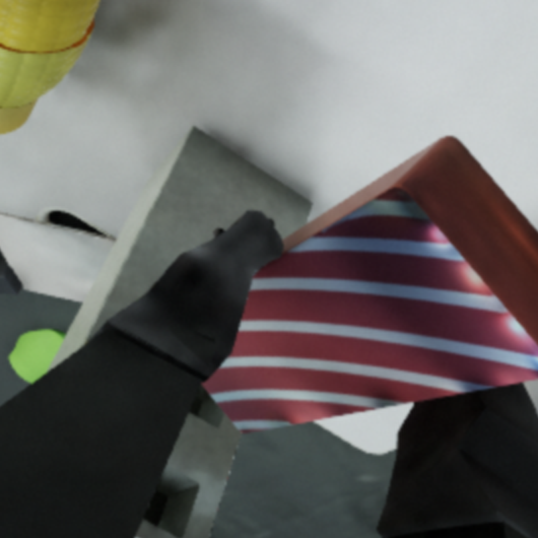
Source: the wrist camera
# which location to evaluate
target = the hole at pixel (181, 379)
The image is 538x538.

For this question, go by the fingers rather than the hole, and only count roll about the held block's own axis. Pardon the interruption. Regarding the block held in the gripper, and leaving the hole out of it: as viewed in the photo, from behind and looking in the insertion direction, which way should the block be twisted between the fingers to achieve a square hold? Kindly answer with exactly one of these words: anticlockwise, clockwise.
anticlockwise
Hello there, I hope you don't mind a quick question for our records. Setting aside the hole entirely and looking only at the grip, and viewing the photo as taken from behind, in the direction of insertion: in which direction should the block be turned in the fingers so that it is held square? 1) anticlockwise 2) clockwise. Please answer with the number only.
1
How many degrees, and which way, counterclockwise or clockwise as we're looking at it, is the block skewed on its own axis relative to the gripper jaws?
21 degrees clockwise
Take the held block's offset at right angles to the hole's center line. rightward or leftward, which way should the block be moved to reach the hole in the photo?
rightward
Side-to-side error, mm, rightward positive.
-9.1 mm
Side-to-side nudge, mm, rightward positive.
9.1 mm
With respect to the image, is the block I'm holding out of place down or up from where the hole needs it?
down
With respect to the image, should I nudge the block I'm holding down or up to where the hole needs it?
up
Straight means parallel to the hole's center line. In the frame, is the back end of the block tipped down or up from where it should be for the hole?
down
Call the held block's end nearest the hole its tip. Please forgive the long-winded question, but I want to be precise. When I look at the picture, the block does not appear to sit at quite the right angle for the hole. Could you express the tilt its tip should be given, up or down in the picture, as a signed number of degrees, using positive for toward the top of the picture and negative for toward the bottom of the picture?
-9°
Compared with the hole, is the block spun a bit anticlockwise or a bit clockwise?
clockwise
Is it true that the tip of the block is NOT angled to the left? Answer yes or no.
yes
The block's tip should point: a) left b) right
a
